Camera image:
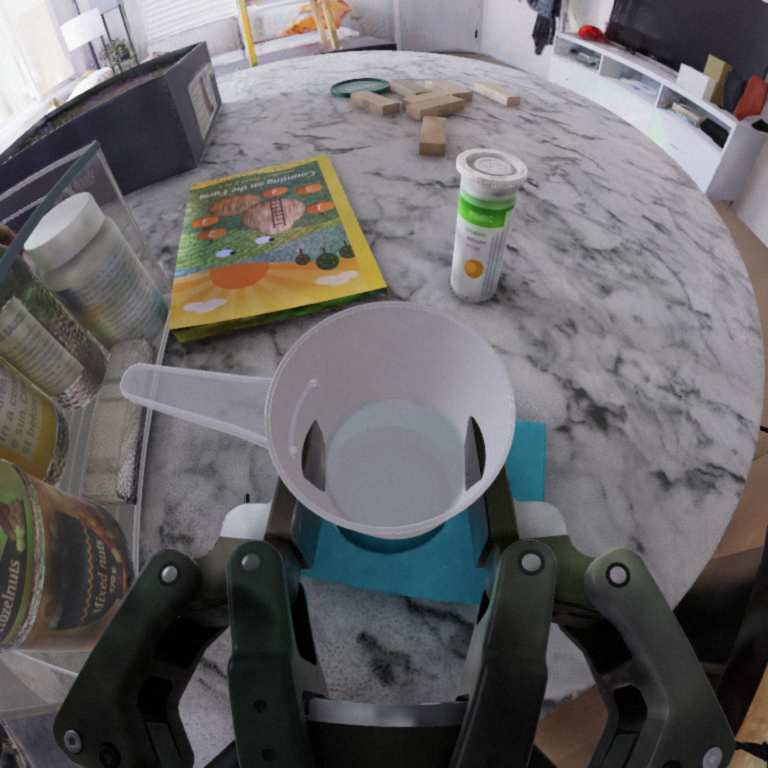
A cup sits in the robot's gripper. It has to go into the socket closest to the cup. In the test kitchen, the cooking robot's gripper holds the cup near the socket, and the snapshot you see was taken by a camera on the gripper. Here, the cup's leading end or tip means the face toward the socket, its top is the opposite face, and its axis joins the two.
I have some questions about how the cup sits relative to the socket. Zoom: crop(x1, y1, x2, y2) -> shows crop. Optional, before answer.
crop(260, 310, 580, 630)
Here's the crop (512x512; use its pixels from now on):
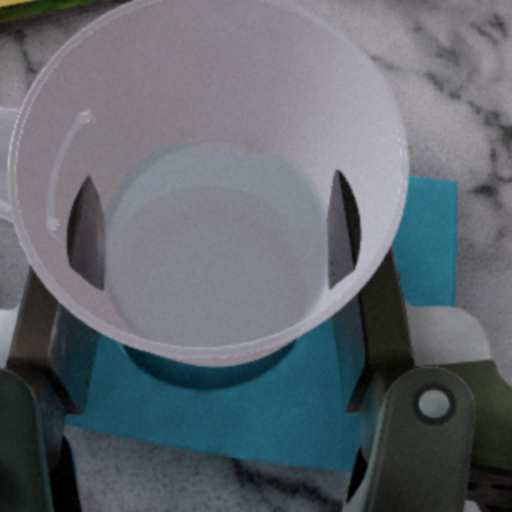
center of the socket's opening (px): x=206, y=283
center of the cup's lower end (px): x=216, y=246
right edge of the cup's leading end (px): x=336, y=242
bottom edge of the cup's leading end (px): x=218, y=367
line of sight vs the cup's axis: 13.2 deg
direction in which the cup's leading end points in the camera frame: [0.06, 0.42, 0.90]
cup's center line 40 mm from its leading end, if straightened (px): x=211, y=147
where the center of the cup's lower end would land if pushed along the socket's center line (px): x=218, y=285
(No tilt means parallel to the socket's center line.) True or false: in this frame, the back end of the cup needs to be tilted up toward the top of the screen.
True
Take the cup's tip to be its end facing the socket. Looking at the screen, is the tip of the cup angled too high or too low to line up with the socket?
Too high
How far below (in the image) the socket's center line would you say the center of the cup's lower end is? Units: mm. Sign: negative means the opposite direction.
0.6
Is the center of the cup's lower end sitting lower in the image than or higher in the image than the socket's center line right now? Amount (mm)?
lower, 0.6 mm
